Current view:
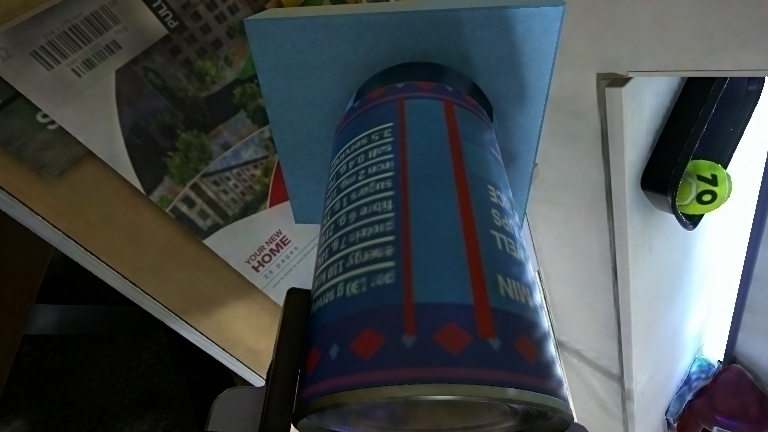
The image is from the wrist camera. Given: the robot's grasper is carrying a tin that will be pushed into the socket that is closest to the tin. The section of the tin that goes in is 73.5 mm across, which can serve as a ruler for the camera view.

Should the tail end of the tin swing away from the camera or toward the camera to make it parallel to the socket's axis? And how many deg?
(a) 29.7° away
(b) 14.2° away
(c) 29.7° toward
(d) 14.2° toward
d
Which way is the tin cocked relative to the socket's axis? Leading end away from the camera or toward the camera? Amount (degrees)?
Toward, 14.2°
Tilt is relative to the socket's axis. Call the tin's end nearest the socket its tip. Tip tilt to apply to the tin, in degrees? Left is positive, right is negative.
-8.5°
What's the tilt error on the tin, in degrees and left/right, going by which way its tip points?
8.5° left
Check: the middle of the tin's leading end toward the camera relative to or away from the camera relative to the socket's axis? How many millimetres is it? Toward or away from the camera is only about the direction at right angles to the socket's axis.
Toward, 3 mm
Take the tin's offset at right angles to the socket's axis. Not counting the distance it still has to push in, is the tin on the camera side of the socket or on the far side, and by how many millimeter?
On the camera side, 3 mm.
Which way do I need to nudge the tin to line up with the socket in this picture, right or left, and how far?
Right, 2 mm
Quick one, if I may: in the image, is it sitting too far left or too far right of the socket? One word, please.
left
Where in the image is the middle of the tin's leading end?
[412, 151]
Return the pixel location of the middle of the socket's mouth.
[417, 142]
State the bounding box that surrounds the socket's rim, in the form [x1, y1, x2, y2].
[342, 61, 497, 206]
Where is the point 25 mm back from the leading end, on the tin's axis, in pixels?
[415, 192]
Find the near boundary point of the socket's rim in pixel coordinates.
[430, 62]
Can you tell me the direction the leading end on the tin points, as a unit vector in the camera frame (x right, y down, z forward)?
[0.01, -0.78, 0.62]
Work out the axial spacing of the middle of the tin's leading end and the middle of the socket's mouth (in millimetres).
17 mm
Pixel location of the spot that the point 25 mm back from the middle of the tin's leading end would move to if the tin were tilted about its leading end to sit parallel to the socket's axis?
[408, 179]
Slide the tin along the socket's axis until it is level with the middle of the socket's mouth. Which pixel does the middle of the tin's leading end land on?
[415, 135]
